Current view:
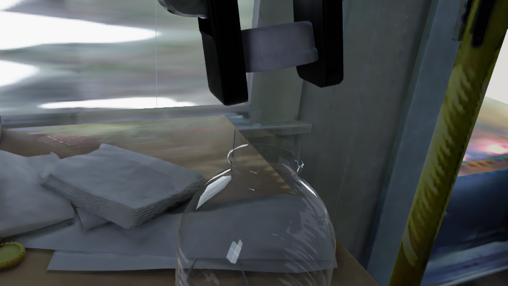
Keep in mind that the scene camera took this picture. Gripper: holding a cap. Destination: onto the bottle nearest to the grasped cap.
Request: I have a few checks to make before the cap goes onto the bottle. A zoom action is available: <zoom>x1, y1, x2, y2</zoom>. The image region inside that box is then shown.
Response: <zoom>130, 0, 410, 280</zoom>
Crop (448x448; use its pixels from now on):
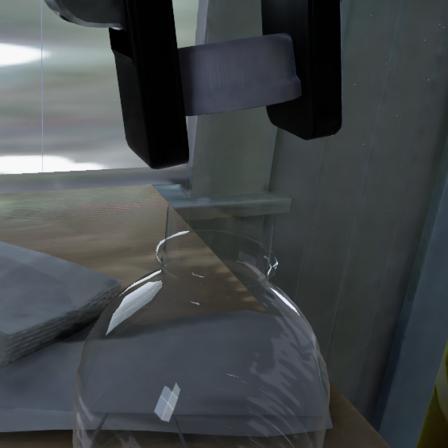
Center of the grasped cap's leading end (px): (230, 105)
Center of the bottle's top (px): (217, 252)
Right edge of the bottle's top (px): (279, 259)
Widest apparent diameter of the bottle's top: 123 px
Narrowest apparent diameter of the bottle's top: 54 px
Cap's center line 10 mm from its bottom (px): (223, 53)
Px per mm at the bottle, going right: 4.5
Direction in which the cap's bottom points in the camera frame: [0.14, 0.95, 0.26]
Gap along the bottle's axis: 34 mm
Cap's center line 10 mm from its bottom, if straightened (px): (236, 53)
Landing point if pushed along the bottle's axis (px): (213, 256)
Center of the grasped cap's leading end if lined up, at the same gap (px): (234, 103)
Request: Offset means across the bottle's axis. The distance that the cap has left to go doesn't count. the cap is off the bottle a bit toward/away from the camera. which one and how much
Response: toward, 2 mm
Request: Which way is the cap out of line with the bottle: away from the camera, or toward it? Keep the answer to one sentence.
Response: It is out of line toward the camera.
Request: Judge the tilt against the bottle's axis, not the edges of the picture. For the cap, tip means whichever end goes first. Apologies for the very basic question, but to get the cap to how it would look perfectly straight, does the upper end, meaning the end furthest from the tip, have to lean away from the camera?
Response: No
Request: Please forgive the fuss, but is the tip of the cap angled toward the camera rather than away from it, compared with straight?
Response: Yes
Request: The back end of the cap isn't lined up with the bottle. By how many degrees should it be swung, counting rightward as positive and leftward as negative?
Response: +13.9°
